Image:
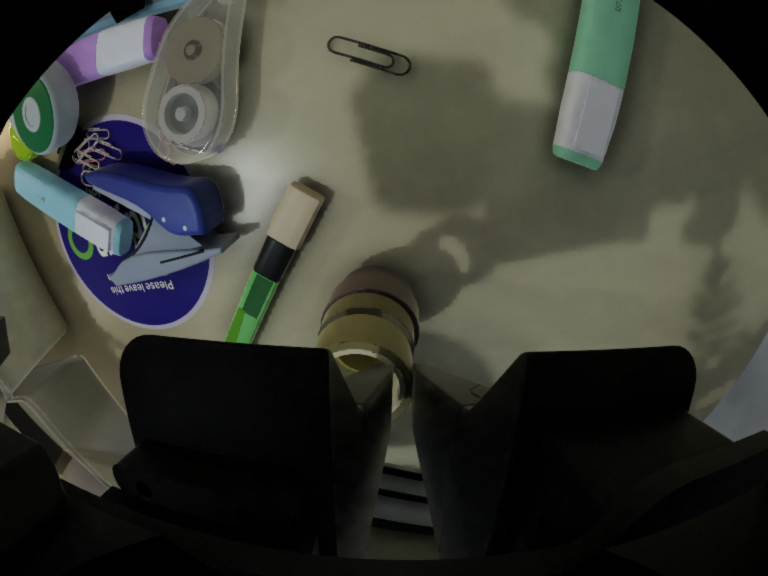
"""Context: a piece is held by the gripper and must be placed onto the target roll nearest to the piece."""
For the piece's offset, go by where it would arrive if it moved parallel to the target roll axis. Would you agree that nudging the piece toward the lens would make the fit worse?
Yes

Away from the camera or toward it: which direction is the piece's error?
Toward the camera.

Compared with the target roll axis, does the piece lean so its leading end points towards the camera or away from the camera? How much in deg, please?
7 degrees away

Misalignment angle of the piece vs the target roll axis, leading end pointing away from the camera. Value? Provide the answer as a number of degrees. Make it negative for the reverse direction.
+7
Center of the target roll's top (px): (364, 349)
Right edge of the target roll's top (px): (413, 357)
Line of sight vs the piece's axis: 33 degrees
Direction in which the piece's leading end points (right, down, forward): [0.03, -0.37, 0.93]
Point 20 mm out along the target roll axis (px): (358, 385)
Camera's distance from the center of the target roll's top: 13.8 cm
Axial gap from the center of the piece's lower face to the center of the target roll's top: 15 mm
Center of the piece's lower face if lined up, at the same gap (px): (360, 374)
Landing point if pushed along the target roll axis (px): (367, 332)
